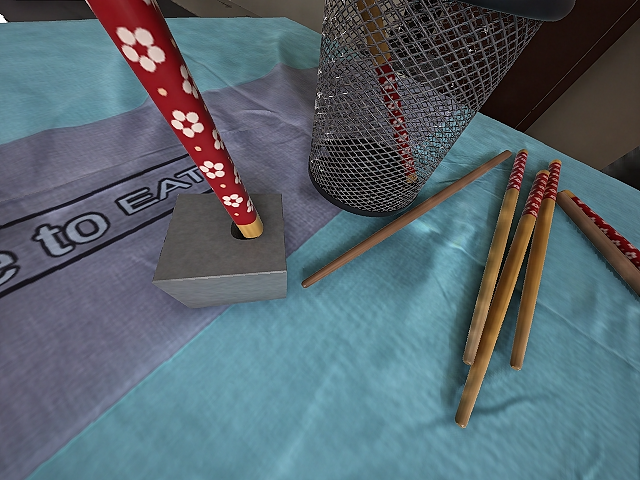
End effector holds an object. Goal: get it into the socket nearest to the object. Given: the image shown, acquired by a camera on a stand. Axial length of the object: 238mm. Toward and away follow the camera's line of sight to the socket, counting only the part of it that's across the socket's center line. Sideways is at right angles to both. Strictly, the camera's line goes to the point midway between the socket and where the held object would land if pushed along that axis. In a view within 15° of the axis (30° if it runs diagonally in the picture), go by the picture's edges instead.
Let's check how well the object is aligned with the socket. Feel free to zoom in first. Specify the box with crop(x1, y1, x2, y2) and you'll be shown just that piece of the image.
crop(190, 160, 300, 270)
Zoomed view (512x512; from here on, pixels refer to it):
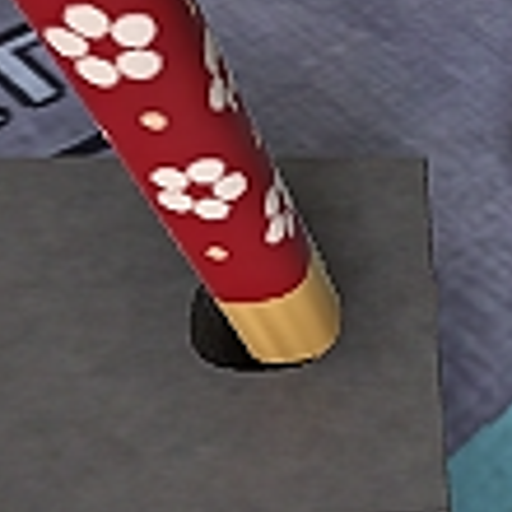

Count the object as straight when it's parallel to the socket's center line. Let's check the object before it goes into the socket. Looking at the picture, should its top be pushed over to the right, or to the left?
Right

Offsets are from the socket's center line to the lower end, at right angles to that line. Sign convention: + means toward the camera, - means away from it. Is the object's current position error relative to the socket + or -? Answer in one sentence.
The error is +.

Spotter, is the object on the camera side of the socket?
Yes
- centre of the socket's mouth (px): (264, 312)
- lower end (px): (298, 330)
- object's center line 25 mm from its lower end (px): (163, 94)
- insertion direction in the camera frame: [-0.15, 0.54, 0.83]
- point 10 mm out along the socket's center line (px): (243, 234)
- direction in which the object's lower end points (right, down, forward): [0.04, 0.52, 0.85]
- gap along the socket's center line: 0.0014 m
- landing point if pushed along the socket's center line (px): (300, 340)
